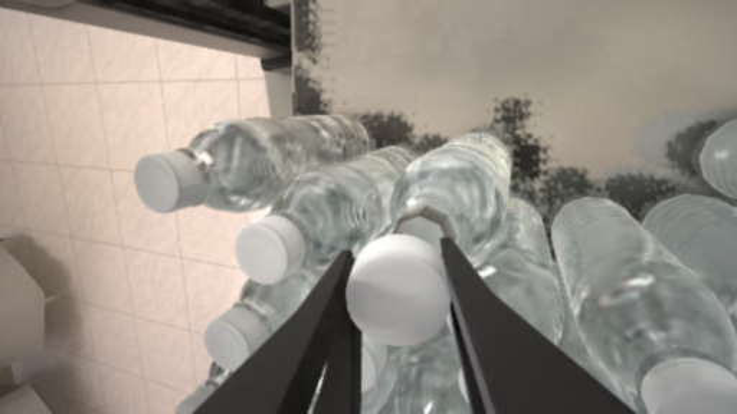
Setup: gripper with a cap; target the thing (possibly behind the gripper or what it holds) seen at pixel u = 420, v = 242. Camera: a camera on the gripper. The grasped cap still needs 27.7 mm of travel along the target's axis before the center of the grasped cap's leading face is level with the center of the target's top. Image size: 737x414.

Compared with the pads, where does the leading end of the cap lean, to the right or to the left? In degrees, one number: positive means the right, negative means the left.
2
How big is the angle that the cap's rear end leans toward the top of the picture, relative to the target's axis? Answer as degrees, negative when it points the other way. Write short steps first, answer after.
Leading end at [399, 278]
10 mm back along its center line: [397, 294]
If it were straight, that would be at [389, 293]
The difference has a component of 0.7 px toward the bottom of the picture
At about 3.3 px/mm, that's 0.7 / 3.3 = 0.2 mm
Its rear end leans asin(0.2 / 10) = 1° that way, so its leading end points toward the top of the picture
Final answer: -1
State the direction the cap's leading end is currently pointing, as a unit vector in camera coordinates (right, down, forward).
[0.13, -0.27, 0.95]
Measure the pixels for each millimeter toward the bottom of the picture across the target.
2.6
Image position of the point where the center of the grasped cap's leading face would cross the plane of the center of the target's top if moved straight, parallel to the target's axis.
[420, 247]
